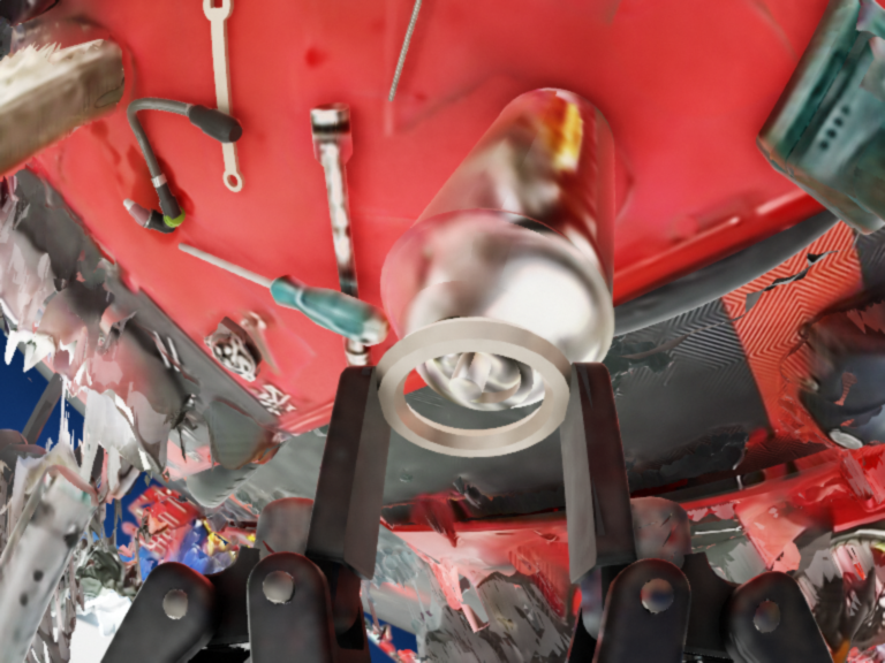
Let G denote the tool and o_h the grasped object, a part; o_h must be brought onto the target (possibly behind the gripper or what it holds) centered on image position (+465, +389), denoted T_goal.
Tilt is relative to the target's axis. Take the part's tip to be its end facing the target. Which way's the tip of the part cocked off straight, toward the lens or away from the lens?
Away
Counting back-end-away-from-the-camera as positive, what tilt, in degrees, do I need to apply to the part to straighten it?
3.7 degrees
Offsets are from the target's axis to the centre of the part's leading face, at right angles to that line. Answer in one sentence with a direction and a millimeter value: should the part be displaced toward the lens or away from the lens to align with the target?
It should be displaced 10.3 mm away from the lens.
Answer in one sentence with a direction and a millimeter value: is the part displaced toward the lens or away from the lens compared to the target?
It is displaced 10.3 mm toward the lens.
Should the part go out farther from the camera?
Yes
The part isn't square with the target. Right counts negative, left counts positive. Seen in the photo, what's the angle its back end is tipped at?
-14.6°
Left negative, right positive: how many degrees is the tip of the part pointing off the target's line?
-14.6°
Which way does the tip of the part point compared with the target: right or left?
Left
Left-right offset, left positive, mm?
-1.6 mm
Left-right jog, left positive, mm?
1.6 mm
